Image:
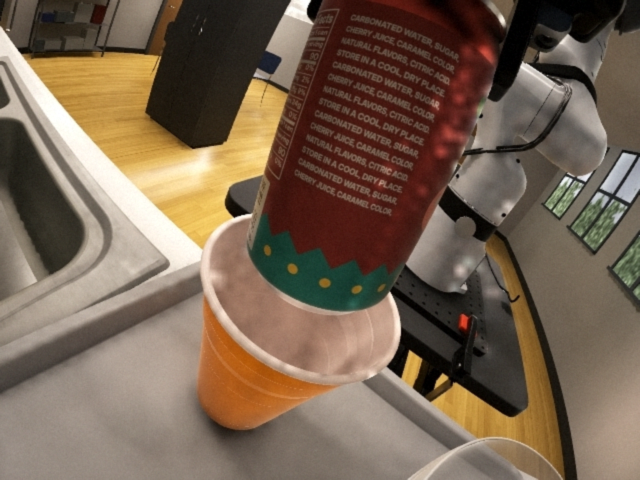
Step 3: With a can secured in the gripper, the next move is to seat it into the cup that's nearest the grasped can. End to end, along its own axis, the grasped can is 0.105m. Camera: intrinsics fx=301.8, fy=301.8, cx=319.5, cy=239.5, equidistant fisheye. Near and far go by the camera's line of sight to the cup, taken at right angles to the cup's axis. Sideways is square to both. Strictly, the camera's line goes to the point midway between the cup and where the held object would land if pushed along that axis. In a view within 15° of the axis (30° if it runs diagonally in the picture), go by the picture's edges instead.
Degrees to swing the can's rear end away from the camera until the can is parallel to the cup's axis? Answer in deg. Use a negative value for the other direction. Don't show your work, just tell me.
-2
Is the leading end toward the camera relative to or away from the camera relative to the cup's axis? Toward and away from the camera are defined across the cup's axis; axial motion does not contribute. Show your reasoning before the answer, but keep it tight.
Leading end at (314, 273), cup at (311, 281)
Gap along the axis ≈ 7.3 mm
Pushed straight in, it lands at (306, 285)
Its miss has a component of 6.7 px toward the camera
Scale that way ≈ 1.51 px/mm
Offset = 6.7 / 1.51 = 4.4 mm
Final answer: toward
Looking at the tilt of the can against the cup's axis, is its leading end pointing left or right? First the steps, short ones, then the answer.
Leading end at (314, 273)
50 mm back along its center line: (363, 151)
If it were straight, that would be at (384, 164)
The difference has a component of 24.5 px left
At about 3.13 px/mm, that's 24.5 / 3.13 = 7.8 mm
Its rear end leans asin(7.8 / 50) = 9° that way, so its leading end points right
Final answer: right
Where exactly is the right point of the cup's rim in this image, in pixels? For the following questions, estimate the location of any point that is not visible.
(395, 334)
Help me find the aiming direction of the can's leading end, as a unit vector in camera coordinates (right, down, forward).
[-0.33, 0.83, 0.46]
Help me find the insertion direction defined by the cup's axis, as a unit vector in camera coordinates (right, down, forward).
[-0.45, 0.74, 0.50]
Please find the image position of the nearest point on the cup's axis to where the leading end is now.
(319, 269)
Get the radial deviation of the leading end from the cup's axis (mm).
4.5 mm
